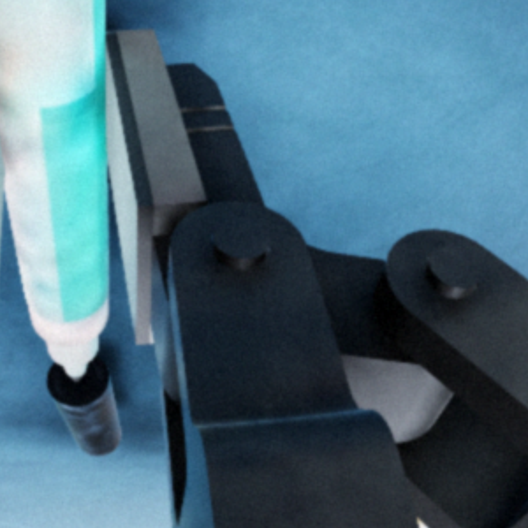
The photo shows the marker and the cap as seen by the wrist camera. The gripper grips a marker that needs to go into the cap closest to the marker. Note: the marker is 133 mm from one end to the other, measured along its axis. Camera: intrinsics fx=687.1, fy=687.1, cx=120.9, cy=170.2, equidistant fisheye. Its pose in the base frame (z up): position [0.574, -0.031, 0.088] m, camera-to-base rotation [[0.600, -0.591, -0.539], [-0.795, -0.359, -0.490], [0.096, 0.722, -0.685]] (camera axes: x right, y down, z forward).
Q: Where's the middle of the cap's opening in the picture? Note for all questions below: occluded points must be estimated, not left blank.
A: [77, 378]
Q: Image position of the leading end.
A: [76, 378]
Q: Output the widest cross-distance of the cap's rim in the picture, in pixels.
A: 48 px
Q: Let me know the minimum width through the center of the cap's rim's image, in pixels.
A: 42 px
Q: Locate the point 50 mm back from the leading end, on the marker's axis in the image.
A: [64, 264]
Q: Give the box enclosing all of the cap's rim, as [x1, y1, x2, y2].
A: [53, 356, 101, 399]
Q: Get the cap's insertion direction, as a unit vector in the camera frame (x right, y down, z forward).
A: [0.10, 0.68, 0.73]
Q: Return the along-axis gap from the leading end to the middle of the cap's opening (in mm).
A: 4.6 mm
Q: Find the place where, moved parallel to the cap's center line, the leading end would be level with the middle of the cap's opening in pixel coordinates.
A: [79, 385]
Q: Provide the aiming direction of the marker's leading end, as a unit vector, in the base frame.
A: [-0.80, -0.60, -0.02]
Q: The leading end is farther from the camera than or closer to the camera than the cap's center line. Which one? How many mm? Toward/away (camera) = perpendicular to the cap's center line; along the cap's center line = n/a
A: Closer, 2.3 mm
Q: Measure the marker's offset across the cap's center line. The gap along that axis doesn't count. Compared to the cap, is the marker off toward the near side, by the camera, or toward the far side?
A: Toward the near side, 2.3 mm.
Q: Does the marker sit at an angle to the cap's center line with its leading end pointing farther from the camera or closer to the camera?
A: Farther
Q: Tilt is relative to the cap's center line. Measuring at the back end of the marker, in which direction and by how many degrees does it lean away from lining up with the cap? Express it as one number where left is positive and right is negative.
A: -6°
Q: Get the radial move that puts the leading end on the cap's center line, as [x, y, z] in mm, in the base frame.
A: [-0.3, 0.3, -2.3]
